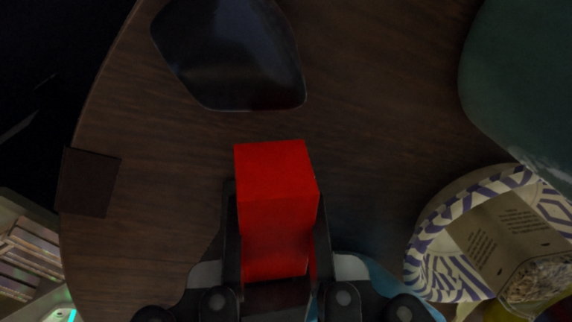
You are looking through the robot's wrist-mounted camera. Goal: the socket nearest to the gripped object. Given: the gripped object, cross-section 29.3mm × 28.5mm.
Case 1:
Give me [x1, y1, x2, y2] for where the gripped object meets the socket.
[130, 72, 380, 322]
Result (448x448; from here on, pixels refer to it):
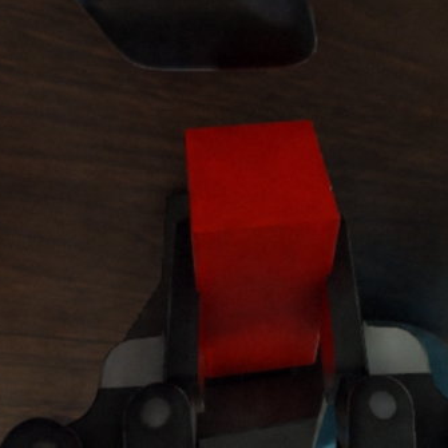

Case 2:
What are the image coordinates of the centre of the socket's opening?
[236, 332]

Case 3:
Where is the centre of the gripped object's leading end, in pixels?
[253, 321]

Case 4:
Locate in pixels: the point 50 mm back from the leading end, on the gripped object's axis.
[256, 200]

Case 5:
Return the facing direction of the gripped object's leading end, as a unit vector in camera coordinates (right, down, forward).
[-0.04, 0.71, 0.70]

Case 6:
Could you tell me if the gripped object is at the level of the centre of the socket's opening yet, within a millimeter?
No

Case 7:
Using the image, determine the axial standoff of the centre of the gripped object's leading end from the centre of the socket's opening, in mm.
5 mm

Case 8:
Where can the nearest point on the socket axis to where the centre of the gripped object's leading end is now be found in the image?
[236, 321]

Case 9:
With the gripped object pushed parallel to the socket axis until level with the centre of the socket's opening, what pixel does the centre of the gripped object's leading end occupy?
[253, 332]

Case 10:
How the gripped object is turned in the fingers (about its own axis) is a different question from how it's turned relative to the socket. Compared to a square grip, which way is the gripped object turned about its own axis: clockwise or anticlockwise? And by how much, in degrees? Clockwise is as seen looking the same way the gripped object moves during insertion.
Anticlockwise, 6°

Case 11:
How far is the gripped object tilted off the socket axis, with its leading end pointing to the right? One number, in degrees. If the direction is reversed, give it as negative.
1

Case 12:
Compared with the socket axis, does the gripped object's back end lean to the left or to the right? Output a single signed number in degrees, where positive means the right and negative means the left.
-1

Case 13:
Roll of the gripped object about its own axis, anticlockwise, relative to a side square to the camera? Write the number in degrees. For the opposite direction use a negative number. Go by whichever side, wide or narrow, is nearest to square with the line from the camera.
9

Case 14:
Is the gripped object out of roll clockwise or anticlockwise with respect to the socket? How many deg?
Clockwise, 2°

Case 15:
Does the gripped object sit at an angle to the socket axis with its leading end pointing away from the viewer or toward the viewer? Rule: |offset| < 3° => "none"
Away

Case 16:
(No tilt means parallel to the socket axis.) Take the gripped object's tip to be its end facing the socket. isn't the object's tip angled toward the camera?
no

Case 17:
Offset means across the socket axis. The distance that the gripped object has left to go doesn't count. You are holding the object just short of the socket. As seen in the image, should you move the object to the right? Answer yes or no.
No

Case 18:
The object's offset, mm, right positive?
5 mm
